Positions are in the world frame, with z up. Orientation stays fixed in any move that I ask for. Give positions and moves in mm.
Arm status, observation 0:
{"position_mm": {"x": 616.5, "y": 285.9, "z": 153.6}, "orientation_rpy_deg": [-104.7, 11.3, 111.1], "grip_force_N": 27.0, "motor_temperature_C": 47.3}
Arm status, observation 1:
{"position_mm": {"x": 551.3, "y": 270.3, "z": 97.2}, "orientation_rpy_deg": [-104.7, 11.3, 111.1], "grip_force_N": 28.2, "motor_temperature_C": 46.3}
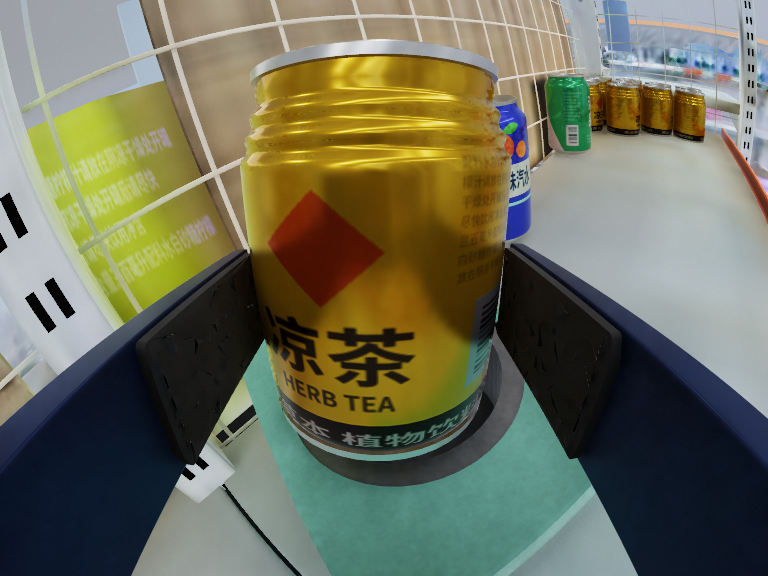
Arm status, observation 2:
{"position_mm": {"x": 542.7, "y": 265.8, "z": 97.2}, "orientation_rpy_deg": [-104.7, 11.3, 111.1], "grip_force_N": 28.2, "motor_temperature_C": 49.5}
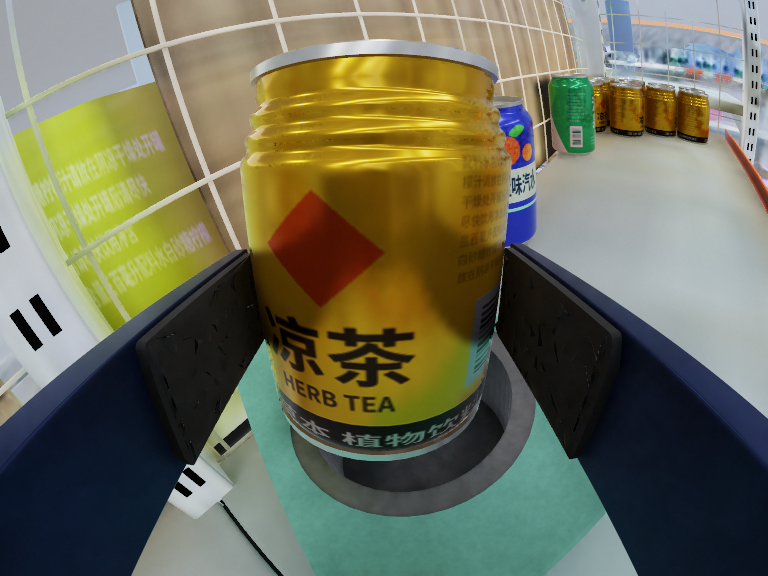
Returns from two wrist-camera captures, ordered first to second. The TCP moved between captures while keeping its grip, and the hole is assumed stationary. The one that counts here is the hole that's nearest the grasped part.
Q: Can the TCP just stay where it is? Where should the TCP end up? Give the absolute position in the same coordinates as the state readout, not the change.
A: {"x": 542.7, "y": 265.8, "z": 97.2}

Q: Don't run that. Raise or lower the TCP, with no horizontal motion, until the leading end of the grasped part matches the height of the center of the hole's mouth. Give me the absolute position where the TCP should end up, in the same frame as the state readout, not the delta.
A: {"x": 542.7, "y": 265.8, "z": 87.7}

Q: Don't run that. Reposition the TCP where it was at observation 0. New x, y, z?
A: {"x": 616.5, "y": 285.9, "z": 153.6}
